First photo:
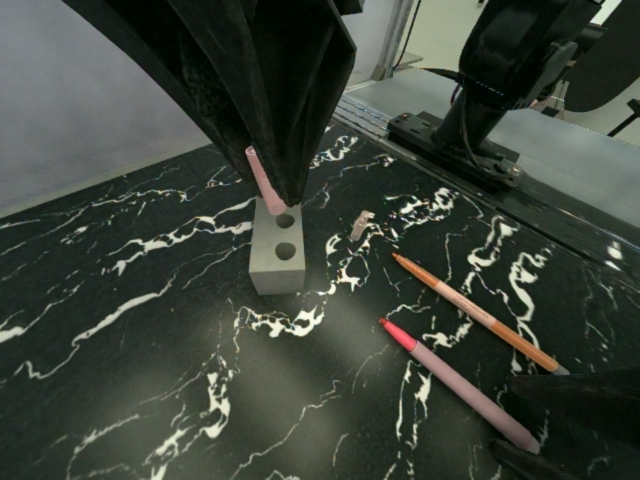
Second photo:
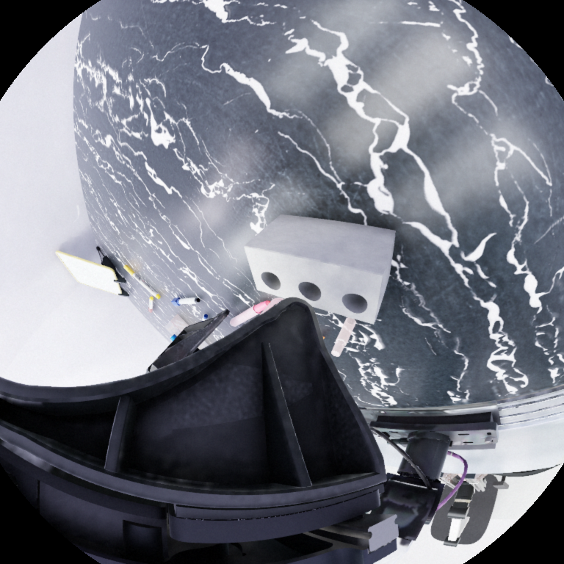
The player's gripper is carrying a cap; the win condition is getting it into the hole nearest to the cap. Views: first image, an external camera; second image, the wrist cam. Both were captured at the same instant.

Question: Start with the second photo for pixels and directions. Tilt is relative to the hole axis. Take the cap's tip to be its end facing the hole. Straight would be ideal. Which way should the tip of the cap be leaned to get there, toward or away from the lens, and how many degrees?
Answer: Toward the lens, 14°
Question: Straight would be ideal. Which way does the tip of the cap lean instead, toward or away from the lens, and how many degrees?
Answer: Away from the lens, 14°
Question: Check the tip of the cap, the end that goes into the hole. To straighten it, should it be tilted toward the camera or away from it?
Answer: Toward the camera
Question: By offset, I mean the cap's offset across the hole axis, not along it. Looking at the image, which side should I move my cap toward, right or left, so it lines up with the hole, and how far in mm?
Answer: Right, 7.7 mm
